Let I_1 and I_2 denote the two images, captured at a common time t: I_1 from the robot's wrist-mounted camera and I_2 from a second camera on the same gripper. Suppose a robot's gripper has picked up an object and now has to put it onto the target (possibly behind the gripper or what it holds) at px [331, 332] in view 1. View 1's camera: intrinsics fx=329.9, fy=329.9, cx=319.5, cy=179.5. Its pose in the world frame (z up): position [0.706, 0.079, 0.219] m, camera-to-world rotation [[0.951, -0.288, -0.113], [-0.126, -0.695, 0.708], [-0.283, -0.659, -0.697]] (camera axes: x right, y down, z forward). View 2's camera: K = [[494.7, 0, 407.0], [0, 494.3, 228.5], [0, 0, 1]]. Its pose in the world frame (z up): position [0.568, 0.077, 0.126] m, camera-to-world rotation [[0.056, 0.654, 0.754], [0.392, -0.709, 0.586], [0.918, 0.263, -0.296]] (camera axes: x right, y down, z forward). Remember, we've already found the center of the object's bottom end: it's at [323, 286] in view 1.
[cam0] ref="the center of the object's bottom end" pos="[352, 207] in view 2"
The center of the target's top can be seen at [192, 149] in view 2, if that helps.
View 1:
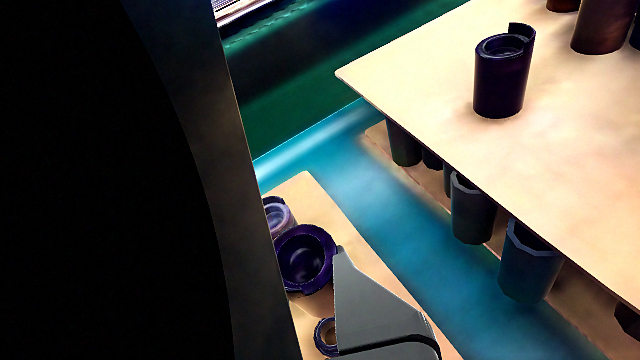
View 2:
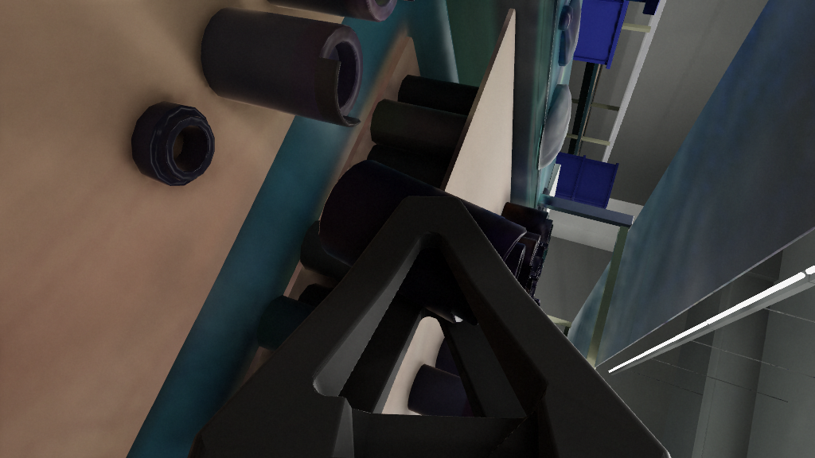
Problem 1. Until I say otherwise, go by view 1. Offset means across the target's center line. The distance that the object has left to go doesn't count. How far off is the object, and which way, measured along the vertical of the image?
4.8 mm toward the top
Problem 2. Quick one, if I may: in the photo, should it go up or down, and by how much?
Down, 4.8 mm
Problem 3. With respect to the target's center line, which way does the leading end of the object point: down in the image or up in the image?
Up
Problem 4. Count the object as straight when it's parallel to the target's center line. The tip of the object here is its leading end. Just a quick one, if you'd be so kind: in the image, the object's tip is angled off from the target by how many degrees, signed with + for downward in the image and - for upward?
-10.2°
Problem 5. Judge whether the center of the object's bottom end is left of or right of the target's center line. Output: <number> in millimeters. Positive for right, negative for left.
10.2
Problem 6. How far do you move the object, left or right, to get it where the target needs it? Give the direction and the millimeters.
10.2 mm left
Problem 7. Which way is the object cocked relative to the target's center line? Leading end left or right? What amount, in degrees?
3.0° left
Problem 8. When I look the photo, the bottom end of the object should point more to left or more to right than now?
right
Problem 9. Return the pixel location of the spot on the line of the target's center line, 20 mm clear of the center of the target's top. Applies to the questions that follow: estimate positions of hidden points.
[322, 320]
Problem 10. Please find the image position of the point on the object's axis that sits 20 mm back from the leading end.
[314, 274]
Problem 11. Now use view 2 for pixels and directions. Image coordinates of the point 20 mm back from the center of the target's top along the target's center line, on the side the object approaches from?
[246, 163]
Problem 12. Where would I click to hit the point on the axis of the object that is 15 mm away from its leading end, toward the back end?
[394, 228]
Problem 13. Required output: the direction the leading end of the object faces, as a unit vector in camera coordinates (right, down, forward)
[-0.83, -0.41, 0.38]
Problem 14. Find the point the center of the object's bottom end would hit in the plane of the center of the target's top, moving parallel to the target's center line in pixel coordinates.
[211, 168]
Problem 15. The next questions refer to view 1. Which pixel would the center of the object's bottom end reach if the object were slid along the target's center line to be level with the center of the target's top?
[346, 322]
